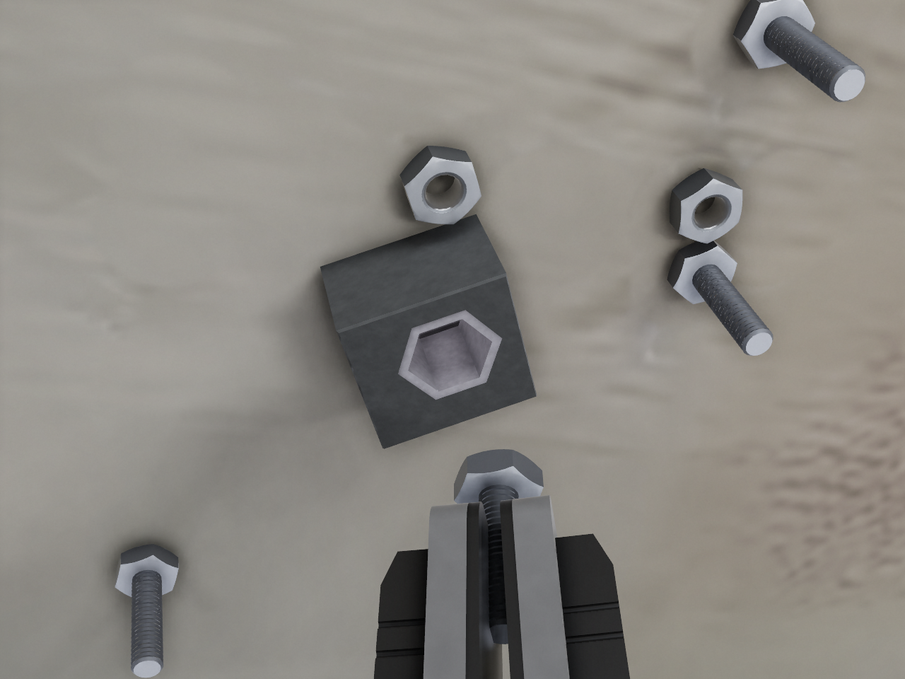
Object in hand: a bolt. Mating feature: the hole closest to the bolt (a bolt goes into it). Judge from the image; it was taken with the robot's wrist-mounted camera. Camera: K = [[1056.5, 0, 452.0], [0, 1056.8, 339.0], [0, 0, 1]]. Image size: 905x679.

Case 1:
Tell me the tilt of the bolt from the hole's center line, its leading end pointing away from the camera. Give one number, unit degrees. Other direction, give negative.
-4

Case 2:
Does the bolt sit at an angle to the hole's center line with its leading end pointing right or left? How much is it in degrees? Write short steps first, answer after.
Leading end at [497, 474]
20 mm back along its center line: [502, 591]
If it were straight, that would be at [537, 575]
The difference has a component of 37.9 px left
At about 7.44 px/mm, that's 37.9 / 7.44 = 5.1 mm
Its back end leans asin(5.1 / 20) = 15° that way, so its leading end points right
=> 15° right
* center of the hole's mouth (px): [450, 356]
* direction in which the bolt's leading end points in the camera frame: [0.00, -0.70, 0.72]
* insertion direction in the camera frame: [-0.23, -0.58, 0.78]
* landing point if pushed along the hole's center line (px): [451, 354]
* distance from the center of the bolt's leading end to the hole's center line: 0.4 mm
